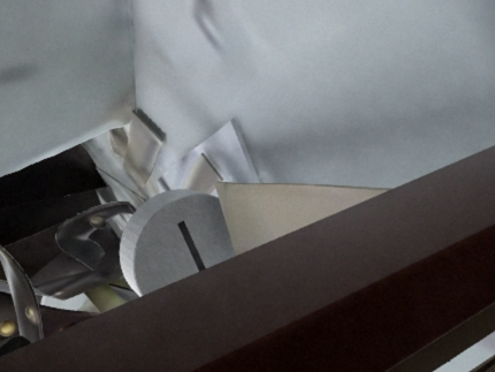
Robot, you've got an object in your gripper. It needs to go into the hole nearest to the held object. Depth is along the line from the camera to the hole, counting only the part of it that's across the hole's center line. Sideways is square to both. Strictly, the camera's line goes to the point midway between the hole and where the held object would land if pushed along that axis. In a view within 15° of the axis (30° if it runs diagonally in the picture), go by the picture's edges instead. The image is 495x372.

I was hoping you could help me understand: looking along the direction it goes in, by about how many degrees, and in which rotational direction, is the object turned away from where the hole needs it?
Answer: 9.0° clockwise

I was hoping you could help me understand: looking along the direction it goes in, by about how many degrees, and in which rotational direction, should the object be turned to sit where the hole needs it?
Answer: 9.0° counterclockwise

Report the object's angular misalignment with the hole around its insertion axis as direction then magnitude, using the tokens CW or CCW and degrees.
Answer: CW 9.0

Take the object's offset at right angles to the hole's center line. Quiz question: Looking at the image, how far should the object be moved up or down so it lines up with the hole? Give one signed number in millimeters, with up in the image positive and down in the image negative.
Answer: -17 mm

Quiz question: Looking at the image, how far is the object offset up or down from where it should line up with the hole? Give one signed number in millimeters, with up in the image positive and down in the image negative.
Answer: +17 mm

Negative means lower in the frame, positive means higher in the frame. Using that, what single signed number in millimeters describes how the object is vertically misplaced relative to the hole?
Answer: +17 mm

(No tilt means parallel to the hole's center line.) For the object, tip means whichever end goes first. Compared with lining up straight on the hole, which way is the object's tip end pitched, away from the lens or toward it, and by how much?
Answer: Away from the lens, 9.1°

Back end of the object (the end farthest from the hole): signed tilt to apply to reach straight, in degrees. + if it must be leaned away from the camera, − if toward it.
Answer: 9.1°
